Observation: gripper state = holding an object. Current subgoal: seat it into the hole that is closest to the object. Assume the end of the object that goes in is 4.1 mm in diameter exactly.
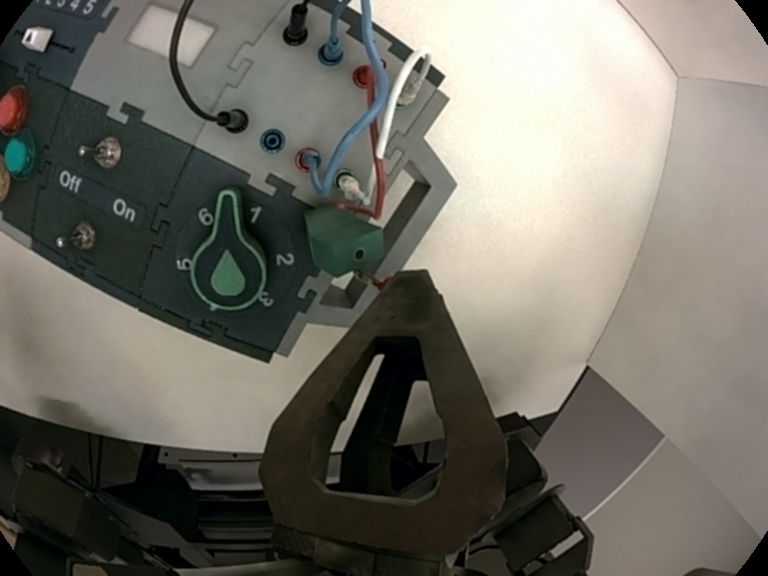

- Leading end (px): (354,271)
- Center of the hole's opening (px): (359,254)
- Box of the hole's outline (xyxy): [354, 248, 364, 260]
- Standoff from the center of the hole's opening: 2.2 mm
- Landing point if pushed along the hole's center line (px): (351,269)
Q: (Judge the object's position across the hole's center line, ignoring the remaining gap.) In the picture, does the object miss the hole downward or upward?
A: It misses downward in the picture.
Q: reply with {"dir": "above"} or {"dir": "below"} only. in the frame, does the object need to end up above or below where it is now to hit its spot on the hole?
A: {"dir": "above"}
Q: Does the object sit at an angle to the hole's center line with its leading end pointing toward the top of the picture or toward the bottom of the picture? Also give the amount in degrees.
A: Up, 1 deg
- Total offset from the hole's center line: 6.9 mm
